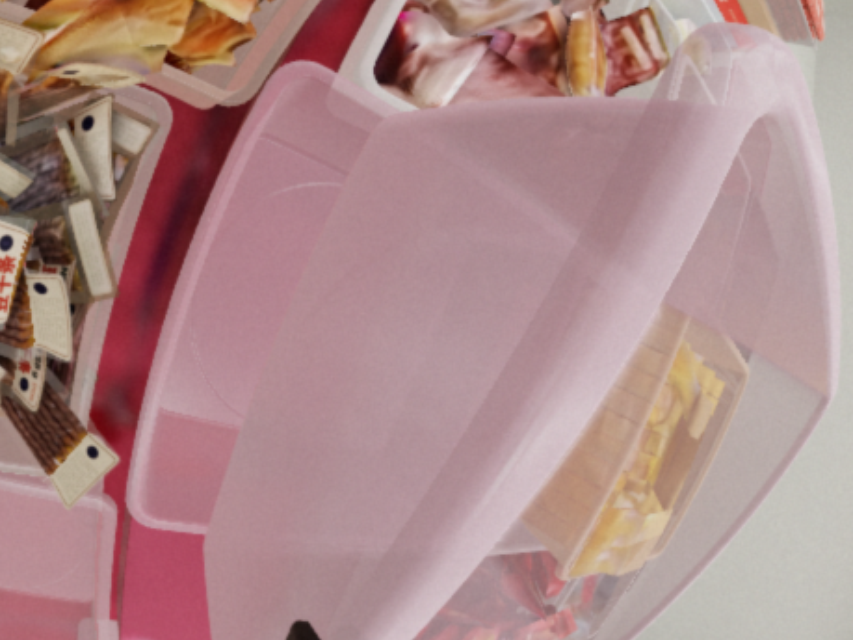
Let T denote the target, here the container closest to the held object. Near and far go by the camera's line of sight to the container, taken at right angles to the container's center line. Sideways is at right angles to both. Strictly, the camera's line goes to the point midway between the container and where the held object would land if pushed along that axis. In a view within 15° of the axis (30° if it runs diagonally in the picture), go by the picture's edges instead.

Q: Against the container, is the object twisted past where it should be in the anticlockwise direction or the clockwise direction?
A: anticlockwise

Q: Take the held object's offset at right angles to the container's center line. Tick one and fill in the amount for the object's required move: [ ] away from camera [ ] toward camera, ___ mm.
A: Toward camera, 20.4 mm

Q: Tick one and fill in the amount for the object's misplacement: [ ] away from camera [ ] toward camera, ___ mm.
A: Away from camera, 20.4 mm

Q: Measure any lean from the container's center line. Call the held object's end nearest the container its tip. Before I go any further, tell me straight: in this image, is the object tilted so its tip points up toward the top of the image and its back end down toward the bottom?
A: Yes

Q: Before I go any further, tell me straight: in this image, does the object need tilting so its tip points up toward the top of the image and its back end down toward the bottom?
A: No
